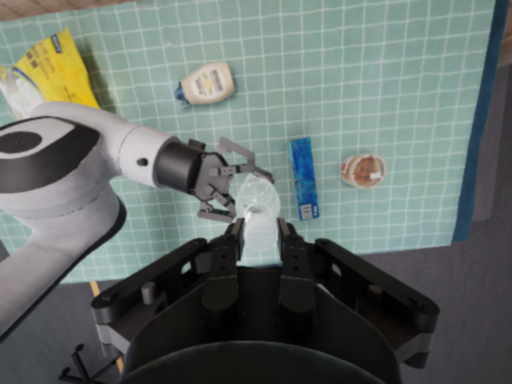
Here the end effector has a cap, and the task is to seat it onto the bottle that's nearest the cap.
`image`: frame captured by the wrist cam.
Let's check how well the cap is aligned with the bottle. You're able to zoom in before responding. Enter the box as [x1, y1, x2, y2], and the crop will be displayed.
[200, 180, 300, 280]
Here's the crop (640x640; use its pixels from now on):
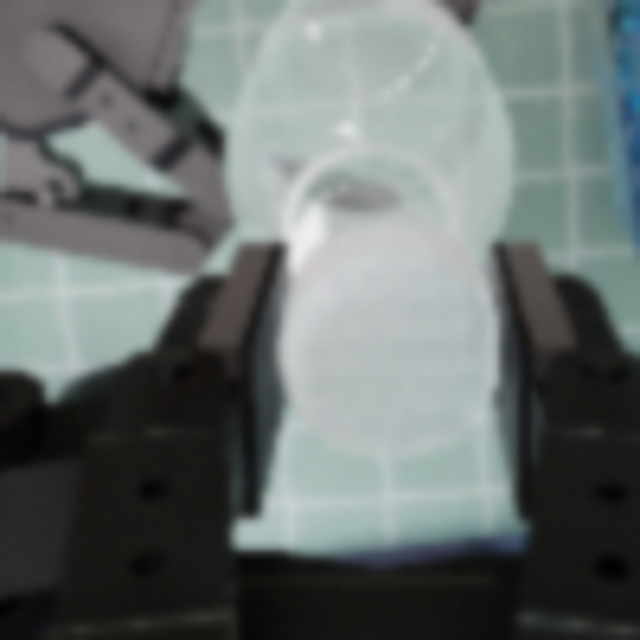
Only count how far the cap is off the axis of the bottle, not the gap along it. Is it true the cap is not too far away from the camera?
No
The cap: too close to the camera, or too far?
Too far
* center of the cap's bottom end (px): [388, 316]
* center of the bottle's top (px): [371, 258]
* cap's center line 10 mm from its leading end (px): [388, 348]
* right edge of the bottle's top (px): [453, 257]
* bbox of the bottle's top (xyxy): [289, 180, 452, 333]
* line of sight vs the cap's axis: 25°
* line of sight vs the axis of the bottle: 22°
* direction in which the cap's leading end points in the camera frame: [0.03, -0.22, 0.98]
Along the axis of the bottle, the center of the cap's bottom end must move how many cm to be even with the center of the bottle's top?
Hard to tell from this far: roughly 1.30 to 3.20 cm. A closer look would help.
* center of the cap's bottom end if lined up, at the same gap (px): [370, 303]
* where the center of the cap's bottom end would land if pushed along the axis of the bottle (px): [386, 270]
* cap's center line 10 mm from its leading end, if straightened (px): [389, 349]
